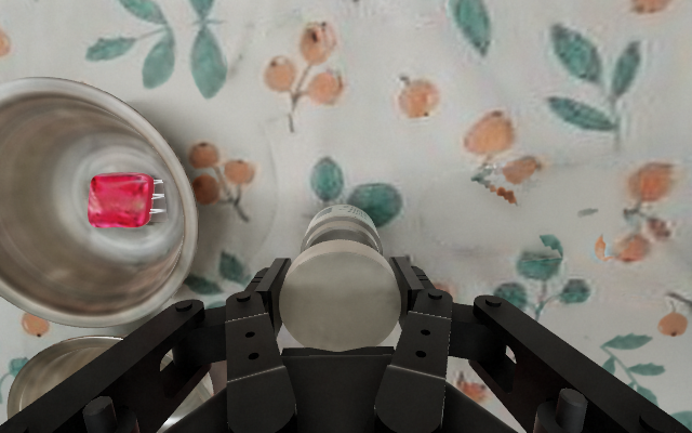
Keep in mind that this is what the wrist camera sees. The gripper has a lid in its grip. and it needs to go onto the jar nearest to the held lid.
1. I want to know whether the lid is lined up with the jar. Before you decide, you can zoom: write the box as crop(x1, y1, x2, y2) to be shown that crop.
crop(220, 180, 440, 400)
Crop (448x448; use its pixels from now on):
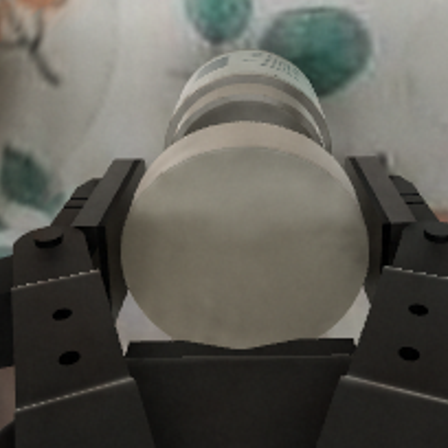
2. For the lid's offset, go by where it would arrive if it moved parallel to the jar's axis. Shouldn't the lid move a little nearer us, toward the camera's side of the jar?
Yes
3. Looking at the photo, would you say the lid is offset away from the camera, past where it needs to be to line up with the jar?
Yes
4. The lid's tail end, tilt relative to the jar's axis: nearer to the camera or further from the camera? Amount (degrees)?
5° further
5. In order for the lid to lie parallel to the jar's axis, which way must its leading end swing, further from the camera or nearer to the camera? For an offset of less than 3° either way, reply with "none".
further
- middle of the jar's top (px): (247,171)
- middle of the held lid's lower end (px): (245,227)
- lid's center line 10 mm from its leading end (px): (245,253)
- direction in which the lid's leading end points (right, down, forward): [-0.01, -0.31, 0.95]
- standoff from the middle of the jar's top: 28.4 mm
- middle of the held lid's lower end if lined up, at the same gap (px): (245,220)
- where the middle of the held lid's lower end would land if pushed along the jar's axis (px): (247,177)
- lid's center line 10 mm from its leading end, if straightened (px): (245,250)
